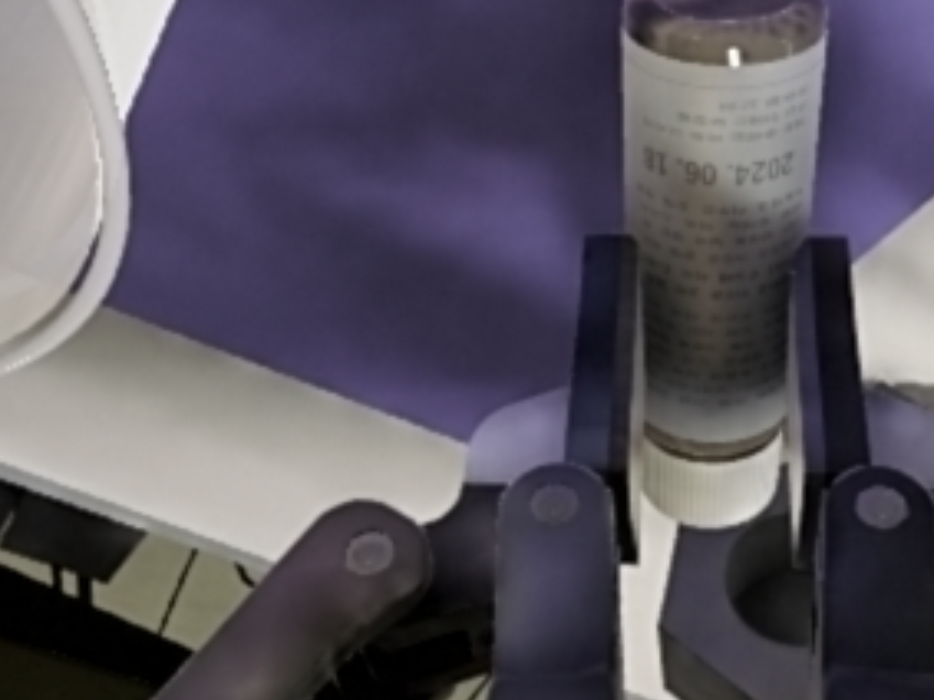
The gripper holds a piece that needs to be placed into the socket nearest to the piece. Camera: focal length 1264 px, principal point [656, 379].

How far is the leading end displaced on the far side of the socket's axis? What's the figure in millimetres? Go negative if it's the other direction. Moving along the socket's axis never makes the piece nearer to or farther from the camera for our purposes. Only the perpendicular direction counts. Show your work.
Leading end at [707, 481], socket at [797, 577]
Gap along the axis ≈ 26.4 mm
Pushed straight in, it lands at [709, 558]
Its miss has a component of 14.0 px further from the camera
Scale that way ≈ 5.35 px/mm
Offset = 14.0 / 5.35 = 2.6 mm
So: 2.6
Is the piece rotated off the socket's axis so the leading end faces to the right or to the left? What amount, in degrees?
Left, 1 degree
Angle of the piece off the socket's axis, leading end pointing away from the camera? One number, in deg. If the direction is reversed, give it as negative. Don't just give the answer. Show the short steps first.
If it were straight, the piece would be seen about 30° from end-on
It's seen about 46° from end-on
Its rear end leans 46 - 30 = 16° further from the camera, so its leading end points nearer to the camera
So: -16
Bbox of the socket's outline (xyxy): [724, 512, 871, 646]
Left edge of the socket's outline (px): [723, 573]
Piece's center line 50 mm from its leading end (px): [718, 199]
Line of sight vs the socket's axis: 26 degrees
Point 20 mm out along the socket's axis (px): [803, 521]
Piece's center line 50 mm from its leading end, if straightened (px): [704, 274]
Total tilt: 17 degrees
